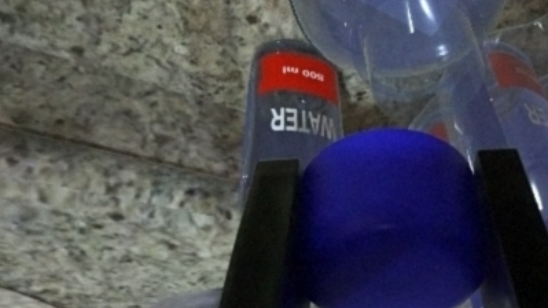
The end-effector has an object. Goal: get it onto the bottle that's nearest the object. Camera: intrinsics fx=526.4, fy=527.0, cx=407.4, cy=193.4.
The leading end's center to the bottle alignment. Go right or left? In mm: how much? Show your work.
Leading end at [388, 192], bottle at [426, 81]
Gap along the axis ≈ 30.5 mm
Pushed straight on, it lands at [371, 85]
Its miss has a component of 55.1 px left
Scale that way ≈ 4.62 px/mm
Offset = 55.1 / 4.62 = 11.9 mm
=> Right, 11.9 mm

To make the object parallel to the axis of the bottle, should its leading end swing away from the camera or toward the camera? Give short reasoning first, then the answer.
If it were straight, the object would be seen about 50° from end-on
It's seen about 48° from end-on
Its rear end leans 50 - 48 = 2° toward the camera, so its leading end points away from the camera
=> Toward

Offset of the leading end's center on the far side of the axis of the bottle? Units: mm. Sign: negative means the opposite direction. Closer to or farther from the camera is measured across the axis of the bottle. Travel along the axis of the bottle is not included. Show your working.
Leading end at [388, 192], bottle at [426, 81]
Gap along the axis ≈ 30.5 mm
Pushed straight on, it lands at [371, 85]
Its miss has a component of 7.5 px toward the camera
Scale that way ≈ 3.68 px/mm
Offset = 7.5 / 3.68 = 2.0 mm
=> -2.0

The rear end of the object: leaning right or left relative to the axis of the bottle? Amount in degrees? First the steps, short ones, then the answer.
Leading end at [388, 192]
20 mm back along its center line: [393, 289]
If it were straight, that would be at [403, 291]
The difference has a component of 8.9 px left
At about 6.48 px/mm, that's 8.9 / 6.48 = 1.4 mm
Its rear end leans asin(1.4 / 20) = 4° that way, so its leading end points right
=> Left, 4°
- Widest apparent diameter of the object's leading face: 174 px
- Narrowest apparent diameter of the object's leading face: 117 px
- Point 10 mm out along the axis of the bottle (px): [434, 111]
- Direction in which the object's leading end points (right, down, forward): [-0.07, -0.74, 0.67]
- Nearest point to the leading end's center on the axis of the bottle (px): [454, 186]
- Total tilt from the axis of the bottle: 5°
